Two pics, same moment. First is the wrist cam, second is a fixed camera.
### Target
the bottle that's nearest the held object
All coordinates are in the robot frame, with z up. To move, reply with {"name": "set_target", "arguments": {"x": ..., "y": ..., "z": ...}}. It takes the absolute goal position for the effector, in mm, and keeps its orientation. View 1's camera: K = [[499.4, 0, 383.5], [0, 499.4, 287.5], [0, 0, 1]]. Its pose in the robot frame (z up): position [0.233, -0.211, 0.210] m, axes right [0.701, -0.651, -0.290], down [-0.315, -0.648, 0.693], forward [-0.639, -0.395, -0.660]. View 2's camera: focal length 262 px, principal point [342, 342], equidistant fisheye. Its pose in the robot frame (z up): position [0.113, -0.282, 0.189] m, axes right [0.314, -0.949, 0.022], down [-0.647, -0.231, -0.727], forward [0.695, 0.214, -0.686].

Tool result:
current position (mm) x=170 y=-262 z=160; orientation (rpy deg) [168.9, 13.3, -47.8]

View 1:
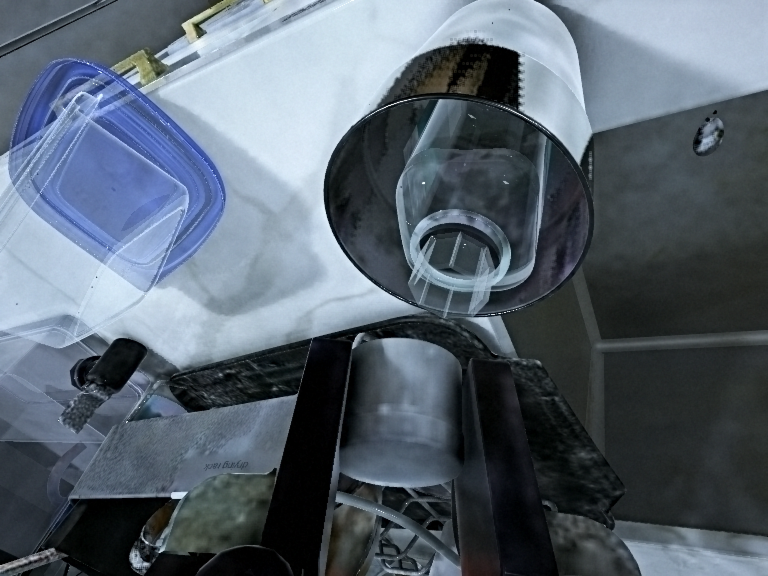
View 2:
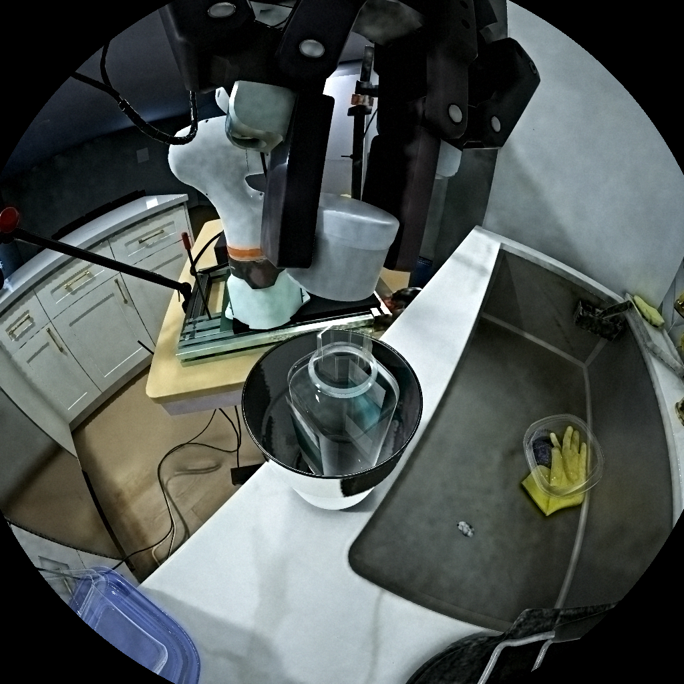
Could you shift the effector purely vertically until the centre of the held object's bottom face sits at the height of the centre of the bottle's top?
{"name": "set_target", "arguments": {"x": 170, "y": -262, "z": 137}}
